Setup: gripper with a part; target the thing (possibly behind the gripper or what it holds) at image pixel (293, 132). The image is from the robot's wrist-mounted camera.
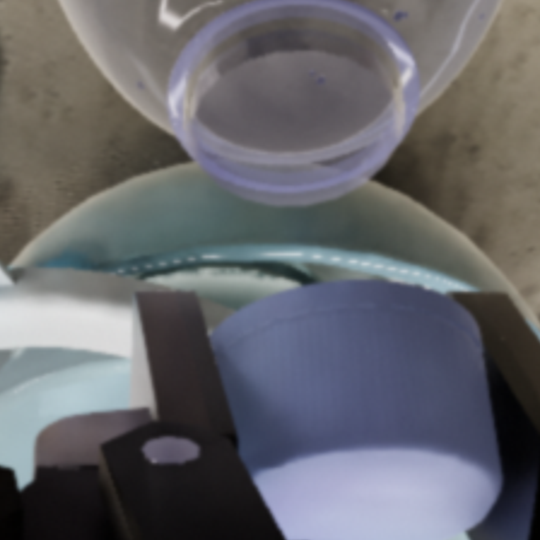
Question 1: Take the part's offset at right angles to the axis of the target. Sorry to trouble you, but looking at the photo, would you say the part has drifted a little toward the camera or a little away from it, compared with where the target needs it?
away

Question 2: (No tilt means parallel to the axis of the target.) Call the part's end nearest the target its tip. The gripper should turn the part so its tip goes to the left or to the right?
So the tip goes to the right.

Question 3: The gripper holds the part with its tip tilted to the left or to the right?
The tip is tilted to the left.

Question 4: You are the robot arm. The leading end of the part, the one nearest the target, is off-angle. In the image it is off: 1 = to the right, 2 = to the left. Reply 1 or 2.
2

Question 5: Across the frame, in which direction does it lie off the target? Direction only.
right

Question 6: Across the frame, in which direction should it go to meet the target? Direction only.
left

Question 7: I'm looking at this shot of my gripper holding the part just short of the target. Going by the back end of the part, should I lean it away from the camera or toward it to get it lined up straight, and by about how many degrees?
Toward the camera, 11°

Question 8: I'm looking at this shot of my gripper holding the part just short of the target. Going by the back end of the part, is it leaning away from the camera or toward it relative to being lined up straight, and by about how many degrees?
Away from the camera, 11°
